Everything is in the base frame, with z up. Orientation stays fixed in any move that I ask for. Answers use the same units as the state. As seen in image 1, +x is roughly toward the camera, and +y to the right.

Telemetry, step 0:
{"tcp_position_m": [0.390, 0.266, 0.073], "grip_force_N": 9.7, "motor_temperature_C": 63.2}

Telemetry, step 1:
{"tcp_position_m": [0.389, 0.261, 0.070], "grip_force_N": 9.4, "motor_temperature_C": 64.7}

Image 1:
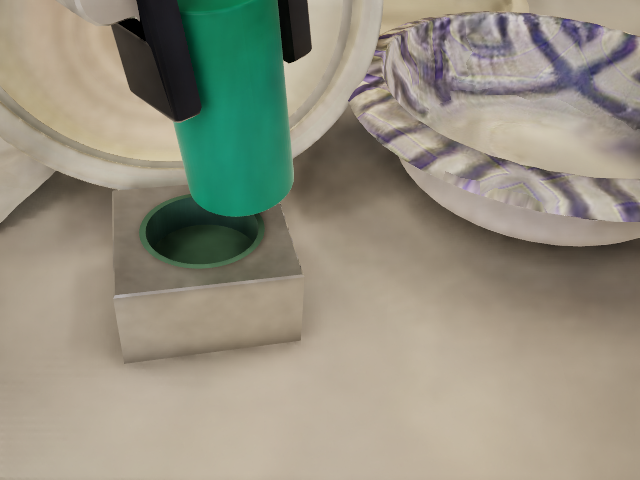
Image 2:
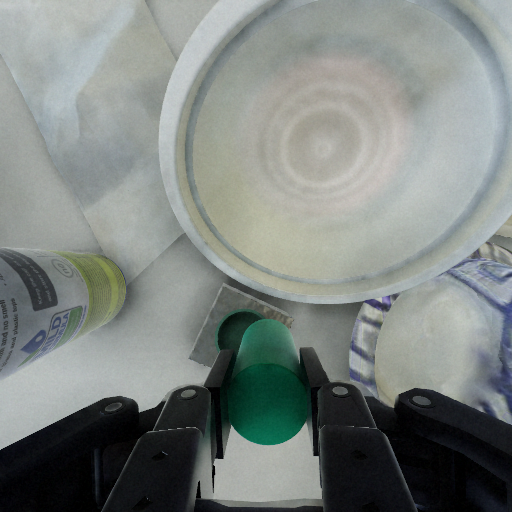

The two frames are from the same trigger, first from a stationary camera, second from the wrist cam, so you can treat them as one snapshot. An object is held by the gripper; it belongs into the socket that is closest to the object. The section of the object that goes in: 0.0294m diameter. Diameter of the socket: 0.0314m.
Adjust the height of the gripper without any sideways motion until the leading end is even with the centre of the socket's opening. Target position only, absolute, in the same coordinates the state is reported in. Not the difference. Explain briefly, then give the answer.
Now at [0.389, 0.261, 0.070]
Move by [0.000, 0.000, -0.012]
x: 0.389 + 0.000 = 0.389
y: 0.261 + 0.000 = 0.261
z: 0.070 - 0.012 = 0.058
Answer: [0.389, 0.261, 0.058]

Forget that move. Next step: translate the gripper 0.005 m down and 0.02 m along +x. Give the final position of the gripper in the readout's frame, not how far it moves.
[0.409, 0.261, 0.065]

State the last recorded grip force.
9.4 N

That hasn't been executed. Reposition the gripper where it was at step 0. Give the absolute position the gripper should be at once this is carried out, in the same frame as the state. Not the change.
[0.390, 0.266, 0.073]
